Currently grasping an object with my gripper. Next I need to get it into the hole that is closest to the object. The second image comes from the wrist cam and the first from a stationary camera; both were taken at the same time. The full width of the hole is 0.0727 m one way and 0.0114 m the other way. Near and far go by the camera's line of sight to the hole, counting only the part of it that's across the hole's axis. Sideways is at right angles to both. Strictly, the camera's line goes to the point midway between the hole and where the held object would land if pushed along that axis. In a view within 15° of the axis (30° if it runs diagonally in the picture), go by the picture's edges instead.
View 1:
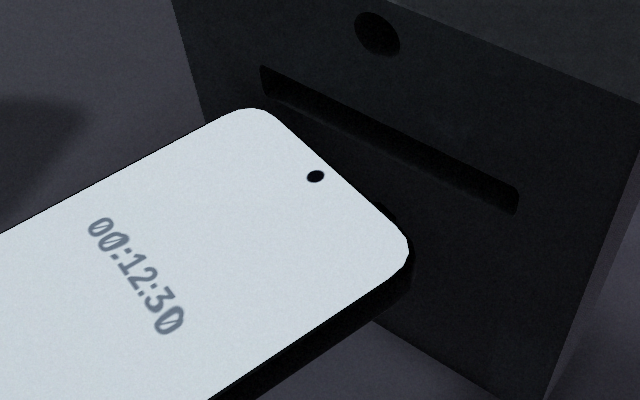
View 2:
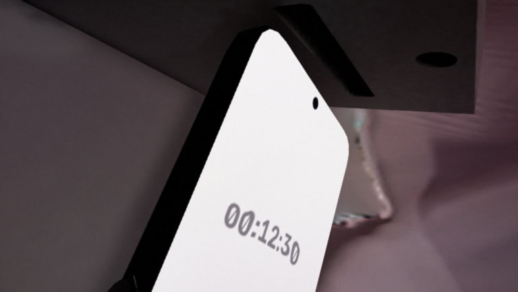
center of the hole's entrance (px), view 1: (378, 137)
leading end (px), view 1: (338, 178)
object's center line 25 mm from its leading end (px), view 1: (250, 230)
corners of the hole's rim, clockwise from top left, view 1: (257, 62), (520, 190), (514, 221), (263, 94)
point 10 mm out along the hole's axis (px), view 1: (354, 164)
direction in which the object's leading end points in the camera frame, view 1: [0.81, -0.49, 0.33]
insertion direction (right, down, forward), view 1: [0.60, -0.67, 0.44]
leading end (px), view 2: (307, 89)
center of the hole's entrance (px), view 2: (335, 62)
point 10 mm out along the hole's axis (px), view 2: (329, 90)
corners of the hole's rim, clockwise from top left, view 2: (270, 7), (309, 2), (375, 97), (349, 96)
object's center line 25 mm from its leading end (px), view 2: (286, 153)
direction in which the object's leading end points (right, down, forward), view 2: [0.32, -0.87, 0.38]
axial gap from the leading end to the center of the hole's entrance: 11.4 mm
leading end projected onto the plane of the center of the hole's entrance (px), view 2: (313, 57)
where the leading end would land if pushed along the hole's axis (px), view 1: (365, 147)
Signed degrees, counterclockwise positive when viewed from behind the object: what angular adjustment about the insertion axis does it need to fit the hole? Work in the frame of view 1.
-6
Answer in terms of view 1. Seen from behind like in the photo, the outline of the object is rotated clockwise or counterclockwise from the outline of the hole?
counterclockwise
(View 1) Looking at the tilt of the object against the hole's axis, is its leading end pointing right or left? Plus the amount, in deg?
16° right
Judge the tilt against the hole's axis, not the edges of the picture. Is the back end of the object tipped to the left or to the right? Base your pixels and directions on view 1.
left
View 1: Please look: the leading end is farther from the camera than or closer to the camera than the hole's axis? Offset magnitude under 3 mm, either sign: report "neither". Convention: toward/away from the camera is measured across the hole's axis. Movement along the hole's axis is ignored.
farther
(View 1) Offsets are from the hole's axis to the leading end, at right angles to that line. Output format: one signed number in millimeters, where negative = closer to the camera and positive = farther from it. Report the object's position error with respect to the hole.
7.5
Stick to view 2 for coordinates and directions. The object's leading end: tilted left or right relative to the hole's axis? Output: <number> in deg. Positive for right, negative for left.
6
